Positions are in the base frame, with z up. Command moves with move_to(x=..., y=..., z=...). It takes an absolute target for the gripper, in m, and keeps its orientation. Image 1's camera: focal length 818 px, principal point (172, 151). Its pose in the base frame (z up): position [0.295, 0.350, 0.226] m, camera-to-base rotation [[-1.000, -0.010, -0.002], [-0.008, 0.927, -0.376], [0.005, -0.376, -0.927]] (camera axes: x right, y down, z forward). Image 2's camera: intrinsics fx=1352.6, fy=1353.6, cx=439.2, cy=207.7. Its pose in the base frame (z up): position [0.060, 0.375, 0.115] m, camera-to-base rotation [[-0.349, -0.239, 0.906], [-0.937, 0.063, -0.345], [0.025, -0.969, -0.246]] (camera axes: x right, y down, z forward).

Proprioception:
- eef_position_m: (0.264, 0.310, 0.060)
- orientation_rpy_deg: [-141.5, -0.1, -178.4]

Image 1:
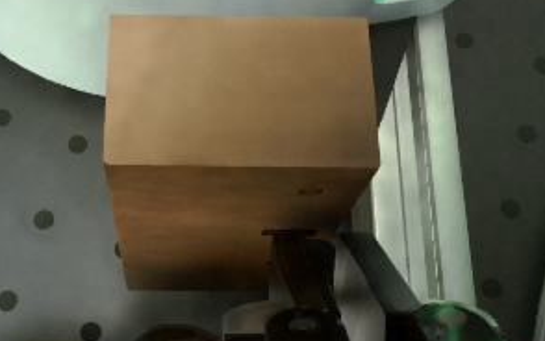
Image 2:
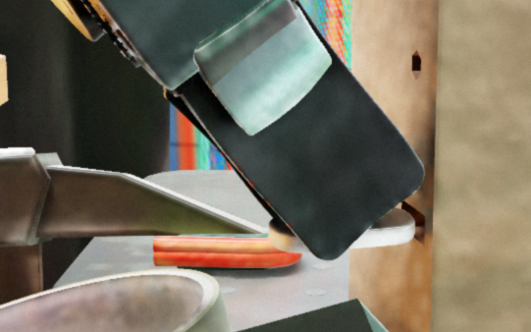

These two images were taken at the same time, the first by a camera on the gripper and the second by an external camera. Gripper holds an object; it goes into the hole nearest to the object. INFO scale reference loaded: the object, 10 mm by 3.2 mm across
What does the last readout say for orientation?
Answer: [-141.5, -0.1, -178.4]
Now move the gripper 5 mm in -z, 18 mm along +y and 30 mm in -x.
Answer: move_to(x=0.234, y=0.328, z=0.055)
